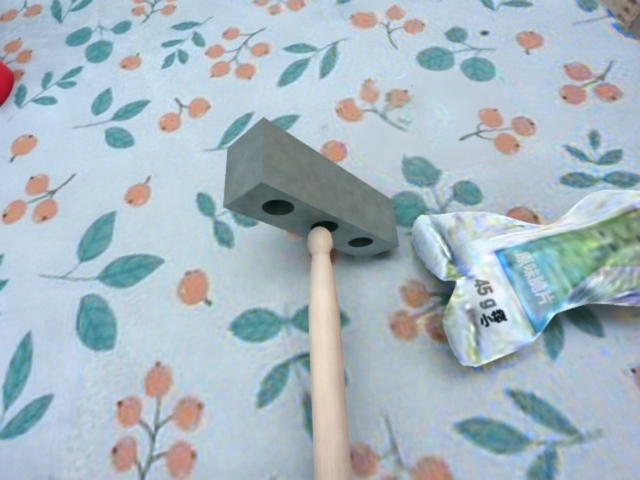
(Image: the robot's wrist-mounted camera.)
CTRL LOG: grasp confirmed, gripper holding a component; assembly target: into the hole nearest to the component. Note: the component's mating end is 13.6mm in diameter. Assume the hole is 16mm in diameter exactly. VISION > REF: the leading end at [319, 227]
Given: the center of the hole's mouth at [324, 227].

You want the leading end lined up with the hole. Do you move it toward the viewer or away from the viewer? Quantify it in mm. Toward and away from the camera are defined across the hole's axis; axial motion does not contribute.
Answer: 6.3 mm away

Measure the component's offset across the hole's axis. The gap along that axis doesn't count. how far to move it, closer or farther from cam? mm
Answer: farther, 6.3 mm

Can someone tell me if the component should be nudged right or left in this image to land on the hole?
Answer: It should be nudged right.

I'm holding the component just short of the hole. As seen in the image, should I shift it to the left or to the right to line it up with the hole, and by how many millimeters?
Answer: To the right, 3.0 mm

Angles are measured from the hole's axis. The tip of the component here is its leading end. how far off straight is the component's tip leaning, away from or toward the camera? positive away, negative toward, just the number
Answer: -6°

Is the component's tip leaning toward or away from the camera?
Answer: It's leaning toward the camera.

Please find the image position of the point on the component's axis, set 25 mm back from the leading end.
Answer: [321, 271]

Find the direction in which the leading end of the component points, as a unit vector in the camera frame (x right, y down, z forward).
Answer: [-0.05, -0.95, 0.30]

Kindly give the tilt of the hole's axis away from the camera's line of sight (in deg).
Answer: 65

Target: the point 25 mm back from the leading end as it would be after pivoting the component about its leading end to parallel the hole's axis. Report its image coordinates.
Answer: [321, 270]

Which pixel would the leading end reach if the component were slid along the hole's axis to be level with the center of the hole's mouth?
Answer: [318, 222]
